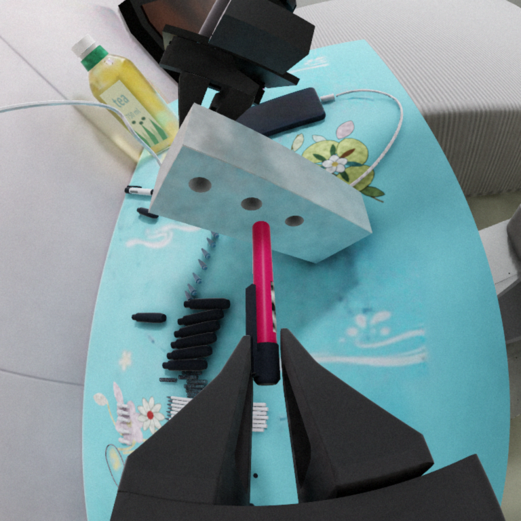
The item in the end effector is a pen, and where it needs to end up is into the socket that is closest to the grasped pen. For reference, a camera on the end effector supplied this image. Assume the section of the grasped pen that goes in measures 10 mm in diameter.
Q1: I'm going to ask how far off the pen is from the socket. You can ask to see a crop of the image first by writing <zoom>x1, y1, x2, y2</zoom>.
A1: <zoom>190, 180, 310, 300</zoom>
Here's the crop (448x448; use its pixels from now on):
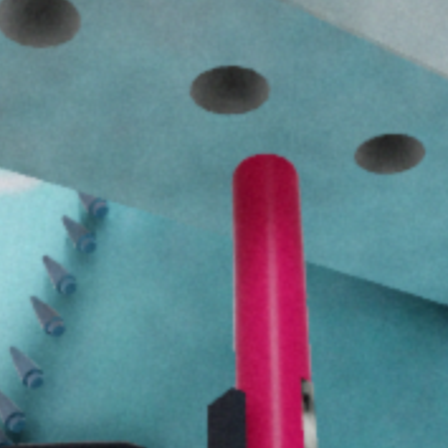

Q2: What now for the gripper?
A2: Tilt the pen's rear end 8° away from the viewer, pivoting on its leading end. Shift the pen 0.0051 m to the left and 0.0019 m away from the viewer. Then slide it straight in.

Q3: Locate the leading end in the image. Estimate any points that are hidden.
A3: [265, 174]

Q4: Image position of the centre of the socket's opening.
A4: [230, 91]

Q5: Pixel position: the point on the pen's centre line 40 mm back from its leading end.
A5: [274, 413]

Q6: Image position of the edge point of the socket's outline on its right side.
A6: [270, 90]

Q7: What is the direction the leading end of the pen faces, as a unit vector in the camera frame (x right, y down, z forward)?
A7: [-0.03, -0.83, 0.56]

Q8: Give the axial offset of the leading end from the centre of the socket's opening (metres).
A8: 0.0174 m

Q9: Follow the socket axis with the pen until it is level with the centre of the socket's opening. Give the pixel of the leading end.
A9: [261, 82]

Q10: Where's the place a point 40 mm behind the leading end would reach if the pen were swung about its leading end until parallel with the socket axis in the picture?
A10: [274, 429]
